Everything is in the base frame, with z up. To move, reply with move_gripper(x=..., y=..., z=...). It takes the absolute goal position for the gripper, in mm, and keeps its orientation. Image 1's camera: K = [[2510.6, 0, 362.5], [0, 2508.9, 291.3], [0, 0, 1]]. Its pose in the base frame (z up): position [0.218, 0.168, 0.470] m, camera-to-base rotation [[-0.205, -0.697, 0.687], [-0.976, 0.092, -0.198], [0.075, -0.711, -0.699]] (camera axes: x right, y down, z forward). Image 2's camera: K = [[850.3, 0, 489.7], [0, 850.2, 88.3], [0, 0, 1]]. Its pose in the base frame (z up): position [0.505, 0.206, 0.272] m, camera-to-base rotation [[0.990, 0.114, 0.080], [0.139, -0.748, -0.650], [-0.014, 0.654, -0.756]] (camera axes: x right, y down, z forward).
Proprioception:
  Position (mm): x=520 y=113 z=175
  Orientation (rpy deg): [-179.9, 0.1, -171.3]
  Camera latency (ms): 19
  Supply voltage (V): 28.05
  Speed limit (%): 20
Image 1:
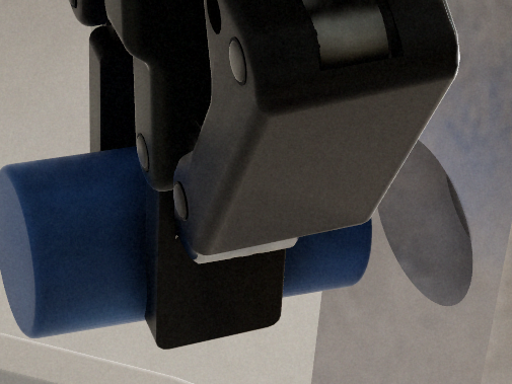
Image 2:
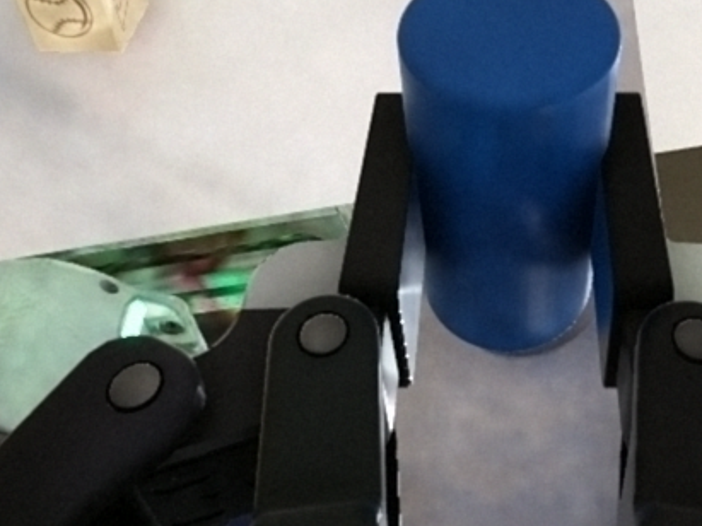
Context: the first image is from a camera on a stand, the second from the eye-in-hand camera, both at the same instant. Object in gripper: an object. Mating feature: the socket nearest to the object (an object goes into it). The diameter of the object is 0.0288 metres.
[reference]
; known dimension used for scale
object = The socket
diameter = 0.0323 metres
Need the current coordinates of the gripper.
x=520 y=113 z=175
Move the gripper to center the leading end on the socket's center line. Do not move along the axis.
move_gripper(x=520, y=113, z=163)
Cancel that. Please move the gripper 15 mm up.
move_gripper(x=520, y=113, z=190)
